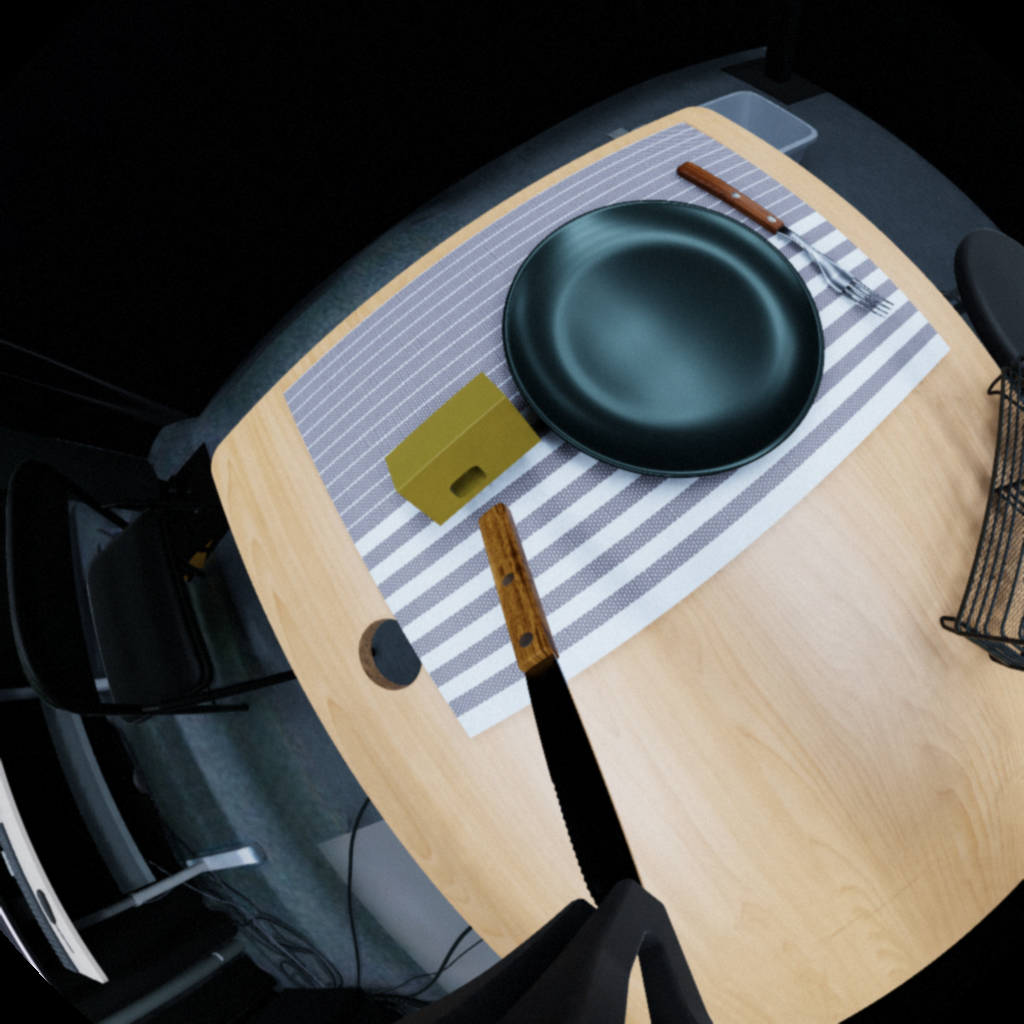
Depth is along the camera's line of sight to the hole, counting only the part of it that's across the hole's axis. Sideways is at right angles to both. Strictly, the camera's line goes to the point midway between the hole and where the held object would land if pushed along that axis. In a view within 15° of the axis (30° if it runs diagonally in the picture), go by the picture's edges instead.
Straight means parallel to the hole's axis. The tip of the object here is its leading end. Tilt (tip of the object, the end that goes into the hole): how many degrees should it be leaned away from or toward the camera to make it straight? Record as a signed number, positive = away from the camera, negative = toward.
-12°

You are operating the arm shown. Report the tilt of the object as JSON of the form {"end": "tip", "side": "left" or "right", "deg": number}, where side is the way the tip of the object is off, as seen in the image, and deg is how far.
{"end": "tip", "side": "right", "deg": 7}

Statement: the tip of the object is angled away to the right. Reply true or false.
true

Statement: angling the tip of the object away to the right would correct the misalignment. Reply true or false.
false

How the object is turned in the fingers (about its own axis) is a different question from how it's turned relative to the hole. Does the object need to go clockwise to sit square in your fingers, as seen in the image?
No

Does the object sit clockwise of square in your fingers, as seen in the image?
Yes

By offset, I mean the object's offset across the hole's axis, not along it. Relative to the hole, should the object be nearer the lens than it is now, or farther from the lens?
Nearer

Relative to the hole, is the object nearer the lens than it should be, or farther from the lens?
Farther

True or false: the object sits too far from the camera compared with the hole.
True

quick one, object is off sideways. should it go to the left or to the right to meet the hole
to the left
